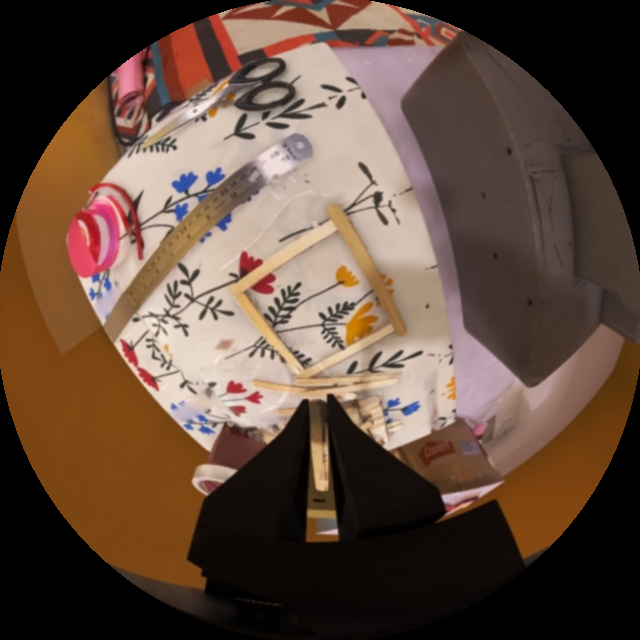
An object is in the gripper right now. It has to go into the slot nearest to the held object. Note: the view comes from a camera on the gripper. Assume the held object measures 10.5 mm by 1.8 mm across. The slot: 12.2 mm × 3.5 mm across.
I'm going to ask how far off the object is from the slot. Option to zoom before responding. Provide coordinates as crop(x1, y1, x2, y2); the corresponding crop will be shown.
crop(260, 450, 360, 550)
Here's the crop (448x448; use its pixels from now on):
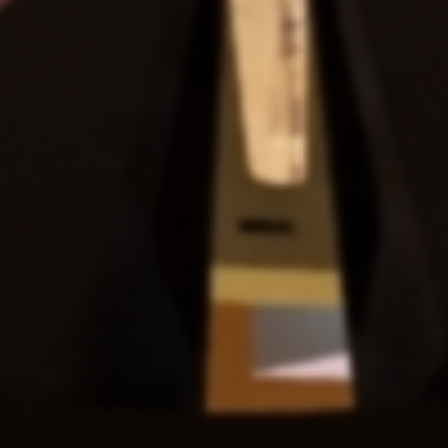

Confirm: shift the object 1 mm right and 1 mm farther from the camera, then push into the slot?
Not yet. Swing the object's rear end 7° right and 5° farther from the camera, pivoting on its leading end. Turn it 9° counterclockwise, as seen from its rear end. Then make that move, and slide it straight in.

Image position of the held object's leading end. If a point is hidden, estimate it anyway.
(278, 180)

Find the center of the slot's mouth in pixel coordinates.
(266, 226)

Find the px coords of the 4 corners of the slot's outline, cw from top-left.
(238, 218), (294, 221), (294, 235), (238, 232)

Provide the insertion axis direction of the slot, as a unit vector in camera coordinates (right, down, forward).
[-0.12, 0.91, 0.40]

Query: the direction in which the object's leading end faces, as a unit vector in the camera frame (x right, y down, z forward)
[0.02, 0.90, 0.43]

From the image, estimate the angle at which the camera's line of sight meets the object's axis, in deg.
21°

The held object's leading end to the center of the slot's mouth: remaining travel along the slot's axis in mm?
Unclear at this size: roughly 23 to 48 mm. A closer look would help.

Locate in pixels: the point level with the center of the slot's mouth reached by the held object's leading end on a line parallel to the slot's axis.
(260, 227)
